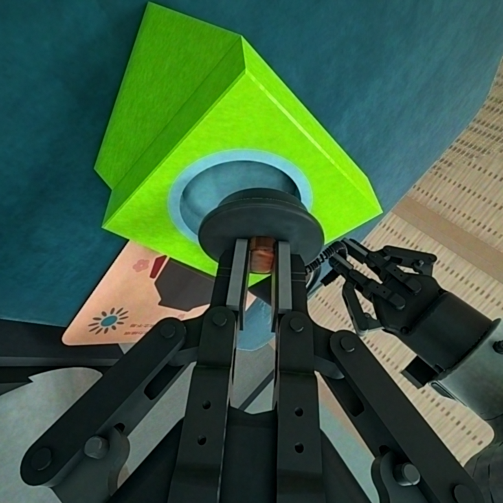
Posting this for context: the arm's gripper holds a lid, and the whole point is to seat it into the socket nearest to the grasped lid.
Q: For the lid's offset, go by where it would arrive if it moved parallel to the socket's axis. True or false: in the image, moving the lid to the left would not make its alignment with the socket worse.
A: True

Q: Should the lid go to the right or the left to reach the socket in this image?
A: The left

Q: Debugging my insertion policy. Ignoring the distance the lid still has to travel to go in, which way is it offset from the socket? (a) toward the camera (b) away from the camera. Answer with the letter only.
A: b

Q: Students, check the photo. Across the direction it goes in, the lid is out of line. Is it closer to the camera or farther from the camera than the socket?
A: Farther

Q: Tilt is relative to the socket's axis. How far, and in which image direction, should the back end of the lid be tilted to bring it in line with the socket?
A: 8° to the right

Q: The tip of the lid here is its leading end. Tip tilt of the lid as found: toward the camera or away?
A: As found, the tip is tilted 4° toward the camera.

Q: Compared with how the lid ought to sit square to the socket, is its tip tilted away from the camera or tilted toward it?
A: Toward it
